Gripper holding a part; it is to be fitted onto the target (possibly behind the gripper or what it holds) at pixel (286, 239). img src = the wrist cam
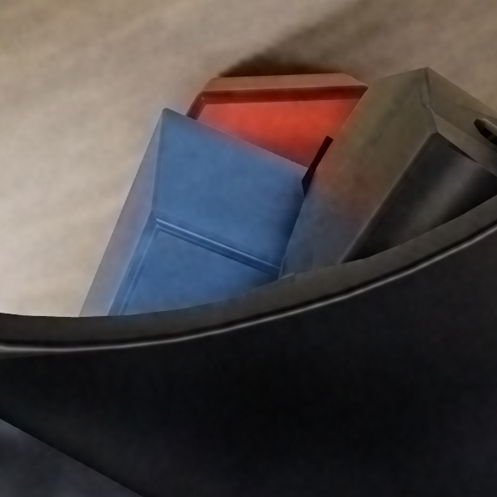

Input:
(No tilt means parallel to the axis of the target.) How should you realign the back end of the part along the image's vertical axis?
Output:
Tilt it up
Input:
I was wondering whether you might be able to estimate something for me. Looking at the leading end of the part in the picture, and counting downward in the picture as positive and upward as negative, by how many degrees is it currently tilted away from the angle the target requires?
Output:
-11°
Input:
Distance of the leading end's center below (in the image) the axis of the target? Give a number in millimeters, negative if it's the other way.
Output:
-0.4
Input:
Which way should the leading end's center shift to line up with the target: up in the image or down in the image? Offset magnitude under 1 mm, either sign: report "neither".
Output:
neither
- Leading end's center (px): [250, 288]
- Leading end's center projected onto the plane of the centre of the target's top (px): [250, 236]
